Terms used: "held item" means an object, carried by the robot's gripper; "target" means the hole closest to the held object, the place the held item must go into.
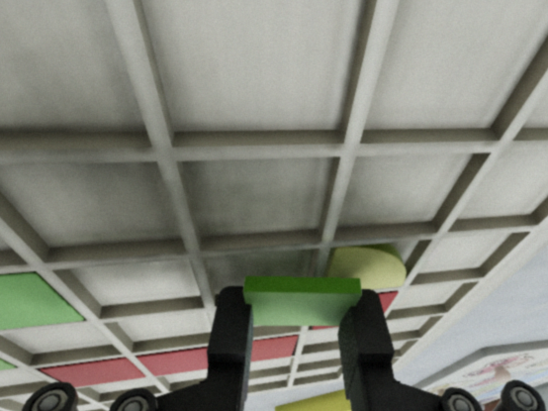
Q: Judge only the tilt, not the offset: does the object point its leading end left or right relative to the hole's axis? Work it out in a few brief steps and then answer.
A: Leading end at (300, 296)
10 mm back along its center line: (300, 338)
If it were straight, that would be at (306, 337)
The difference has a component of 6.4 px left
At about 4.3 px/mm, that's 6.4 / 4.3 = 1.5 mm
Its tail end leans asin(1.5 / 10) = 9° that way, so its leading end points right
Final answer: right

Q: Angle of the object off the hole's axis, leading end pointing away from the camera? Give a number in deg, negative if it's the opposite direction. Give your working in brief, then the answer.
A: Leading end at (300, 296)
10 mm back along its center line: (300, 338)
If it were straight, that would be at (306, 337)
The difference has a component of 1.1 px away from the camera
At about 1.38 px/mm, that's 1.1 / 1.38 = 0.8 mm
Its tail end leans asin(0.8 / 10) = 5° that way, so its leading end points towards the camera
Final answer: -5

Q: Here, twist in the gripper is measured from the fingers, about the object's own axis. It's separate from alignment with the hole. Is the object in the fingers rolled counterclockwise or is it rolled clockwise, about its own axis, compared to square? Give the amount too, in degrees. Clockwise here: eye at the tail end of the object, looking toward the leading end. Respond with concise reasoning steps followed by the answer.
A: Across its leading end, its midline runs from (248, 296) to (351, 297)
Square in the fingers, that would run from (248, 295) to (351, 298)
So it's rolled about 2° counterclockwise
Final answer: counterclockwise, 2°

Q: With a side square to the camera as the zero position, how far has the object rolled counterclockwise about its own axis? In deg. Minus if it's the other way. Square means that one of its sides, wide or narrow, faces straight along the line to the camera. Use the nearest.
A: -3

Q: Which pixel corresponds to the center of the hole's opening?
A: (262, 279)

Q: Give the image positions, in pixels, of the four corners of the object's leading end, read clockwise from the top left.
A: (244, 275), (361, 278), (343, 313), (251, 312)

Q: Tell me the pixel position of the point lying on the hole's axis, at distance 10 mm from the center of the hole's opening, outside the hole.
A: (265, 317)

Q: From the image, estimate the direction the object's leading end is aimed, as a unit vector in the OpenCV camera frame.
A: [-0.02, -0.83, 0.56]

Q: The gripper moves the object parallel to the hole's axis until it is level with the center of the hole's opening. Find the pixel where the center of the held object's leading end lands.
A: (297, 275)
